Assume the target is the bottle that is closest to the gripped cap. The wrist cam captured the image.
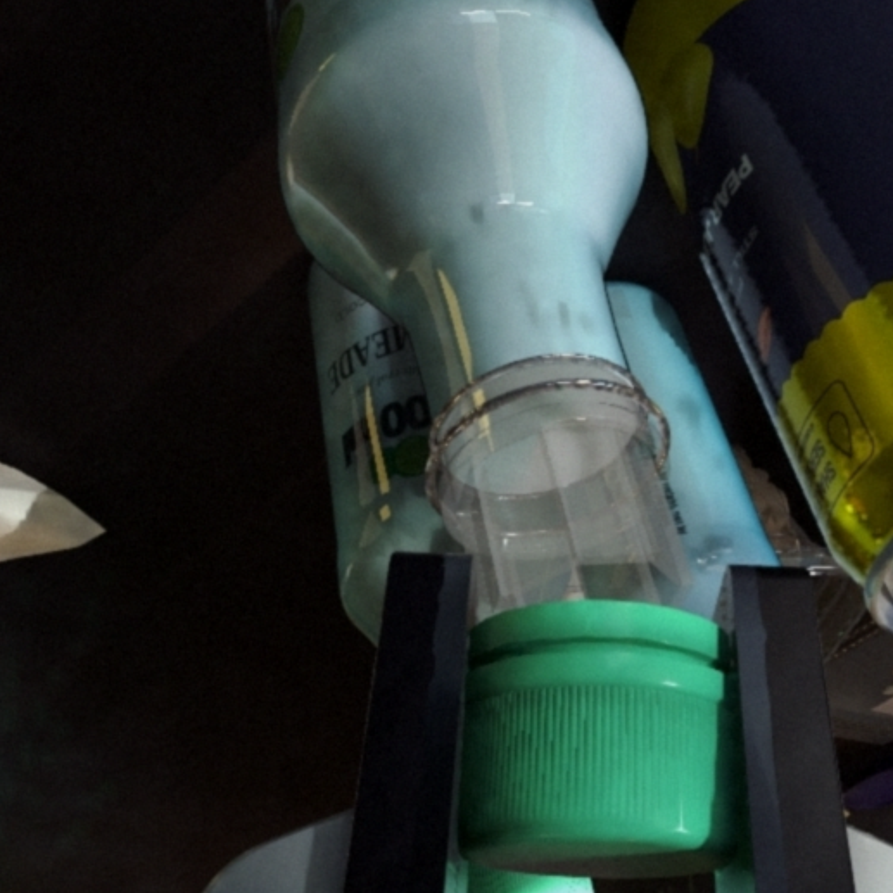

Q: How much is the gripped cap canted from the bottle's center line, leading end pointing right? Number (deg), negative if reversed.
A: +15.0

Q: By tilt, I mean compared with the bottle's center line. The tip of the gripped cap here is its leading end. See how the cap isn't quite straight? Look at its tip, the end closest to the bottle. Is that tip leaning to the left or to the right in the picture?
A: Right

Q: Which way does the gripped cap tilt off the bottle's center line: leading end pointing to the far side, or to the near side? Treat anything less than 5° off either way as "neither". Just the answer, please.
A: near side
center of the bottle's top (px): (589, 612)
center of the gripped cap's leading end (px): (598, 646)
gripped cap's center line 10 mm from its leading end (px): (597, 754)
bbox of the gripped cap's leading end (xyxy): [465, 598, 732, 684]
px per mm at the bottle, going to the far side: 4.9
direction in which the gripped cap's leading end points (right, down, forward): [0.03, -0.89, 0.46]
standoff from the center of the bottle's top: 3.7 mm
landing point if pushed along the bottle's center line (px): (588, 611)
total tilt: 16.5°
